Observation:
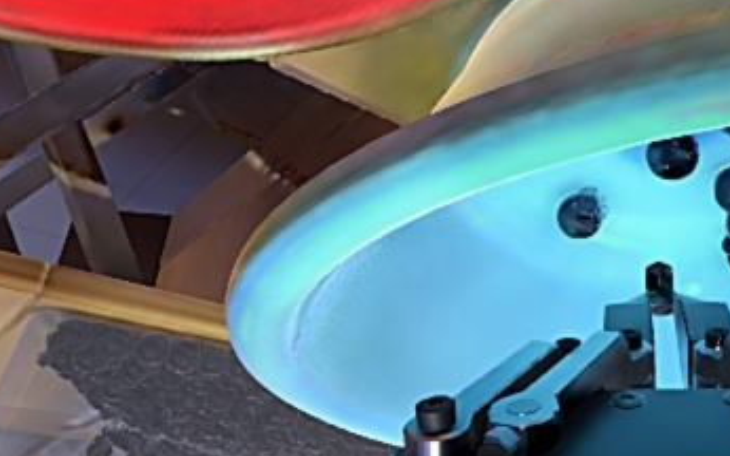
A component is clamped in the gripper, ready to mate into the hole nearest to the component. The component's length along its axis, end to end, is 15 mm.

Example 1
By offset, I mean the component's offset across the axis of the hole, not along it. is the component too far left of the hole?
yes
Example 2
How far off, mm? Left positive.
6.1 mm
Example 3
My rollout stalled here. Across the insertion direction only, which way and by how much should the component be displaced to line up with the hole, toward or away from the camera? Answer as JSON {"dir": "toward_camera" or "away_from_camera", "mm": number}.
{"dir": "away_from_camera", "mm": 9.1}
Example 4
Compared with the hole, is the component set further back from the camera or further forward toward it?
Further forward
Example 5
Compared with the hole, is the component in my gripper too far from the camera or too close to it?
It's too close to the camera.
